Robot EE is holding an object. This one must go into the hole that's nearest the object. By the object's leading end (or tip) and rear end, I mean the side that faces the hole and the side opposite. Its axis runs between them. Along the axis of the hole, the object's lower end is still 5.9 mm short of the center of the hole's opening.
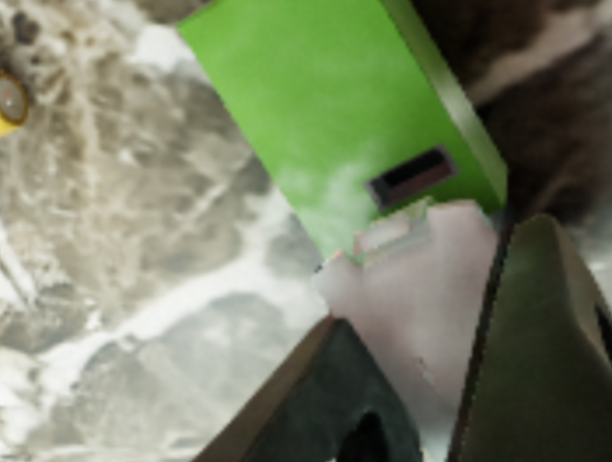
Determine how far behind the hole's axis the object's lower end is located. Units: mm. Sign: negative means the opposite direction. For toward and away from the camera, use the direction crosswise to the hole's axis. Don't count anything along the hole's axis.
3.0
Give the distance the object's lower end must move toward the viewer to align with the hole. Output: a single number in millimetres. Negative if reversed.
3.0
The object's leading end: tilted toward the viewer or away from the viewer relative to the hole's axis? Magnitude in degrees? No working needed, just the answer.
Away, 1°
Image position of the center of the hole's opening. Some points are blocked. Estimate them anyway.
(410, 177)
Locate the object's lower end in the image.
(400, 214)
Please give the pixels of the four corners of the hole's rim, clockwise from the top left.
(368, 181), (437, 147), (453, 173), (384, 206)
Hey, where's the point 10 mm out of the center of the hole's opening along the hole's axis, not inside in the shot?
(401, 207)
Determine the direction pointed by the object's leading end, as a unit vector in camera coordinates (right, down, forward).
[0.16, -0.23, 0.96]
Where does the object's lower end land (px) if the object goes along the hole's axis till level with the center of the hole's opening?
(406, 196)
